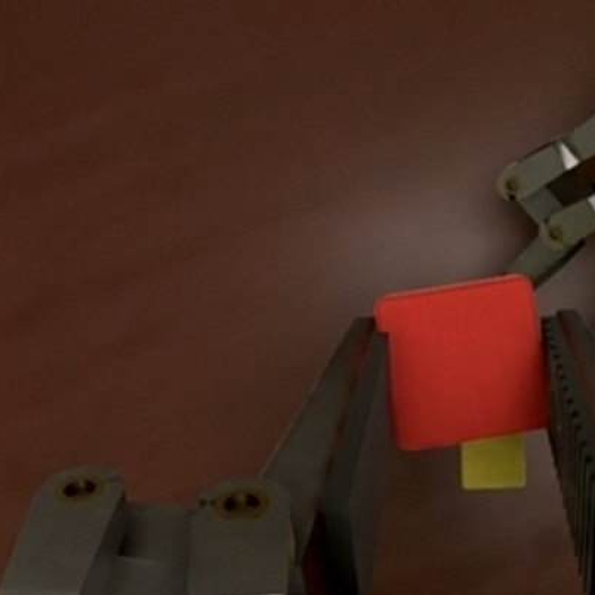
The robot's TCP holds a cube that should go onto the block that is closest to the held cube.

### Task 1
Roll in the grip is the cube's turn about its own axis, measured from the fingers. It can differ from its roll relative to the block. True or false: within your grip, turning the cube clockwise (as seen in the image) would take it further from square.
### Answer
False
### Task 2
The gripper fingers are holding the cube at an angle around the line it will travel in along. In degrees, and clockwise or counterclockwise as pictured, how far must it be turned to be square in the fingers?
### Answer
7 degrees, clockwise
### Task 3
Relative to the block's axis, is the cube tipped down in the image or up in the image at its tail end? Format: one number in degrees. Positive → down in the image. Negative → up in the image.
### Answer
3
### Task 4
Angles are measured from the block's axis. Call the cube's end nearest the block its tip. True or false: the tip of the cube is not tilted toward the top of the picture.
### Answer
False
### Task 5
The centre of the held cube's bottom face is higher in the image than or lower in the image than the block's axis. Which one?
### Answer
Higher
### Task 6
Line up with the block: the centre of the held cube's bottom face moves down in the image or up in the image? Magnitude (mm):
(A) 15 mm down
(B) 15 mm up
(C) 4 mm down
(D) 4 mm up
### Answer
A
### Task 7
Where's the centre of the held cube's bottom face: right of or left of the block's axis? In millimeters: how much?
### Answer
Left, 6 mm
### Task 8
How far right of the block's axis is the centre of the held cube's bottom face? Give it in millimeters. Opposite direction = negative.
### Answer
-6
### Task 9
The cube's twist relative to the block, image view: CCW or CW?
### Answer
CCW
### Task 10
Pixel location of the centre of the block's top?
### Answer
[492, 425]
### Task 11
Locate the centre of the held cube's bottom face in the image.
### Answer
[464, 355]
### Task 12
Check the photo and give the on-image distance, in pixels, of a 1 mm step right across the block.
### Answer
4.8
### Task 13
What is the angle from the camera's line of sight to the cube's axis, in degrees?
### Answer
7°
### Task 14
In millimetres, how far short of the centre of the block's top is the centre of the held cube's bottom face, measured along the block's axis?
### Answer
Can't tell exactly when looking along the axis: about 0 to 4 mm. A side view would settle it.
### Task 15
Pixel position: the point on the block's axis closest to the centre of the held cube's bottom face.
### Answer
[492, 426]
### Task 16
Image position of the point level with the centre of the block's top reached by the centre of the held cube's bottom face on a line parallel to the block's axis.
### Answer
[464, 354]
